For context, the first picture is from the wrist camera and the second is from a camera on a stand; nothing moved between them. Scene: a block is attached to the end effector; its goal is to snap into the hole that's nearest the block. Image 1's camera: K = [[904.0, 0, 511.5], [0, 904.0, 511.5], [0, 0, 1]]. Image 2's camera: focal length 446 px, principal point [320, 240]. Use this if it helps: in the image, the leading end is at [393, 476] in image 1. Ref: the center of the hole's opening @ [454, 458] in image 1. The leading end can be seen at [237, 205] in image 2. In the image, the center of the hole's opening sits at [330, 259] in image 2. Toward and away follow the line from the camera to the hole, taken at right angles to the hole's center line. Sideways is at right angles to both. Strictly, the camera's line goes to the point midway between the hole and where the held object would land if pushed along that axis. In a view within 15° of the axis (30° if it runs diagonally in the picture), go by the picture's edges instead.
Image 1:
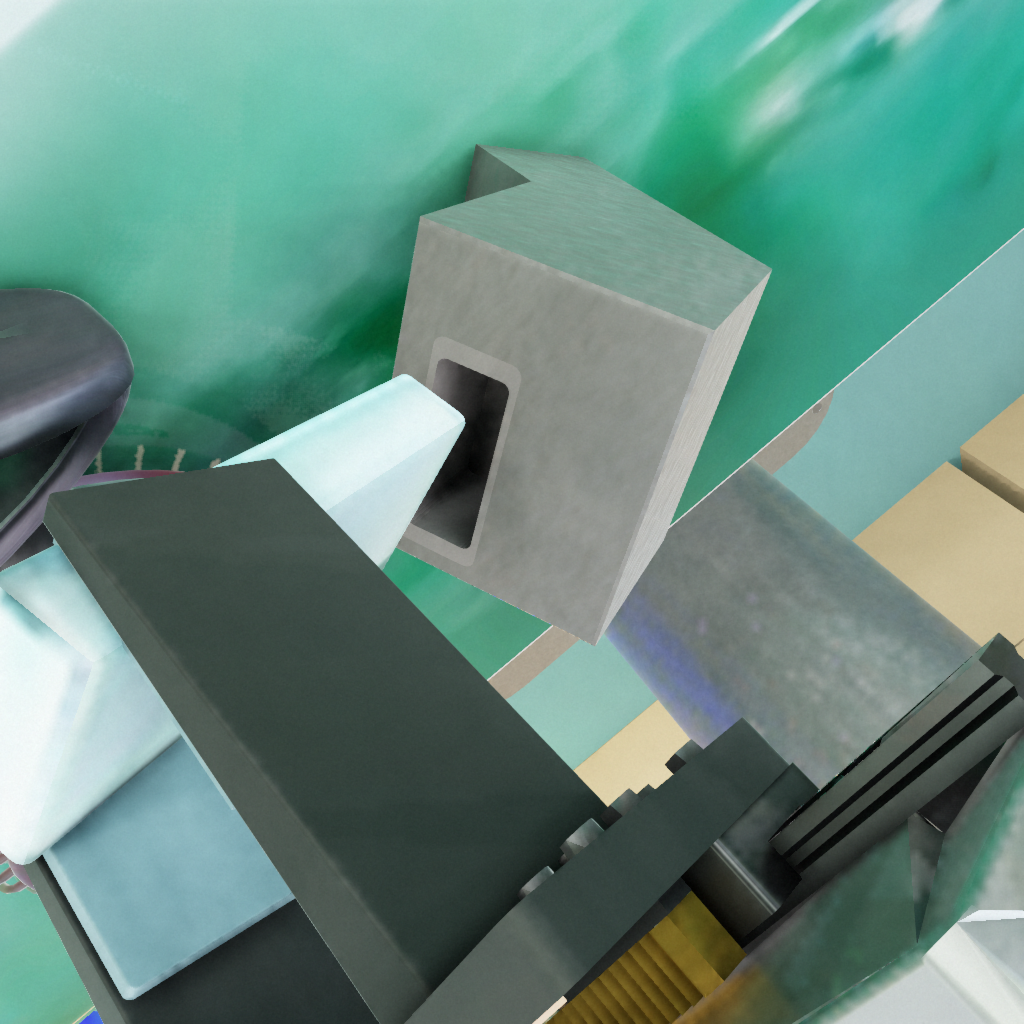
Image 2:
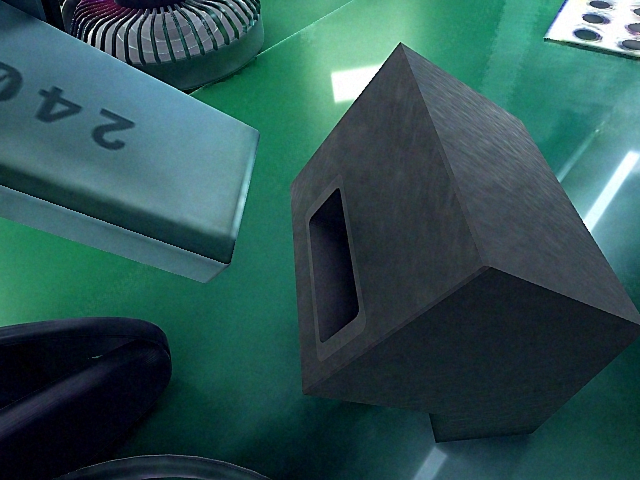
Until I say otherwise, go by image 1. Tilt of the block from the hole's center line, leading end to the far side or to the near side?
far side

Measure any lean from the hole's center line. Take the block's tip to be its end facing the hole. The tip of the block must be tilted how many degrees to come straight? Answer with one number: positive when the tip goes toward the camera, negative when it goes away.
+4°

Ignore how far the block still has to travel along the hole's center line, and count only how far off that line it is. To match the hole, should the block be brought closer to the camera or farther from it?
Farther

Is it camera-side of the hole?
Yes.

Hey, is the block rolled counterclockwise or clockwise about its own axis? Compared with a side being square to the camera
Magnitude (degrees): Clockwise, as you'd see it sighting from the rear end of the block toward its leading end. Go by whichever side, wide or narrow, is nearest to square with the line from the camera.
counterclockwise, 23 degrees

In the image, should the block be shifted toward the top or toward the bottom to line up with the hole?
Toward the bottom

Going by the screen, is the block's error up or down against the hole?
The error is up on the screen.

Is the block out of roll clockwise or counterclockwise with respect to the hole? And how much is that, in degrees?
clockwise, 14 degrees

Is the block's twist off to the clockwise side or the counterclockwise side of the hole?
clockwise

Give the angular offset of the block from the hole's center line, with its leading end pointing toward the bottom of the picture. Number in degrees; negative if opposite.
1

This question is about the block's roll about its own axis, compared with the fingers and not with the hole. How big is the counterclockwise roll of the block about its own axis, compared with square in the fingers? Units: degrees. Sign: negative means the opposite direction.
-1
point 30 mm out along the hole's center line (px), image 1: [384, 513]
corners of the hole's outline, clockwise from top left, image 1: [439, 355], [511, 386], [468, 551], [405, 520]
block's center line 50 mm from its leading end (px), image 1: [228, 587]
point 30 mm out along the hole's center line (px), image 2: [232, 228]
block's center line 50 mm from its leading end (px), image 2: [29, 118]
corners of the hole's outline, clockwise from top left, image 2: [339, 185], [360, 314], [320, 345], [308, 220]
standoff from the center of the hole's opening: 0.029 m
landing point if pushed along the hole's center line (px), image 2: [327, 236]
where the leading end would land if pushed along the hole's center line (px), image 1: [462, 426]

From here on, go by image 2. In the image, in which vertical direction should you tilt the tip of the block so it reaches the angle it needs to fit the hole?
Up
